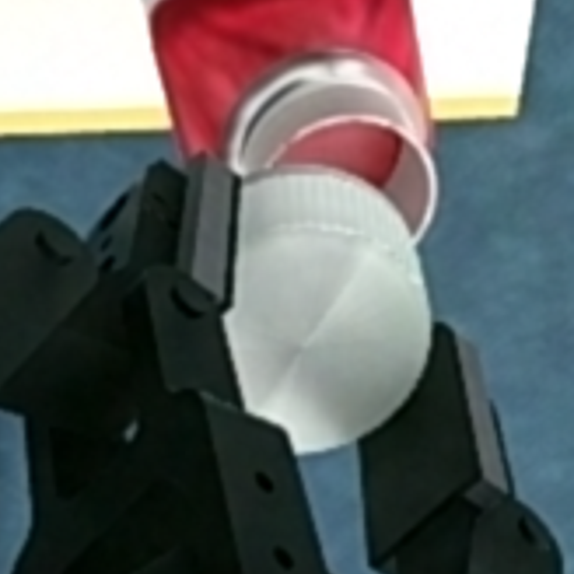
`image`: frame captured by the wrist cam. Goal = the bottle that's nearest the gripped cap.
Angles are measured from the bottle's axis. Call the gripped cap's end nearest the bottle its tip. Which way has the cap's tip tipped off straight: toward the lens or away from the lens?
Away from the lens, by 5°.
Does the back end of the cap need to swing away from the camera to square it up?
Yes
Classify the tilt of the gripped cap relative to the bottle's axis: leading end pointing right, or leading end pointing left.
Right
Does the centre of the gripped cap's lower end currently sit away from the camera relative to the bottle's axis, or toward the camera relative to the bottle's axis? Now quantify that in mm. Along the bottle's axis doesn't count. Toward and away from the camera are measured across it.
5.4 mm toward
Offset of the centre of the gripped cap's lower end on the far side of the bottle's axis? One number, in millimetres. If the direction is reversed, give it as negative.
-5.4
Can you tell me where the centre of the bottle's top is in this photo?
(346, 202)
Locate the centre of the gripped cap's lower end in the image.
(293, 278)
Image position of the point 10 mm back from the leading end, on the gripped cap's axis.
(298, 310)
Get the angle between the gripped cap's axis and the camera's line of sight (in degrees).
30
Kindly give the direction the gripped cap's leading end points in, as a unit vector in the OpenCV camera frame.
[-0.13, -0.37, 0.92]
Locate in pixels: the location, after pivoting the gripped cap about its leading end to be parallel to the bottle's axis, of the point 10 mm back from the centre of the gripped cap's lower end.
(304, 313)
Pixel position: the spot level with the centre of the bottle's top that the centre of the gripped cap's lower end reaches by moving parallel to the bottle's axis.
(268, 204)
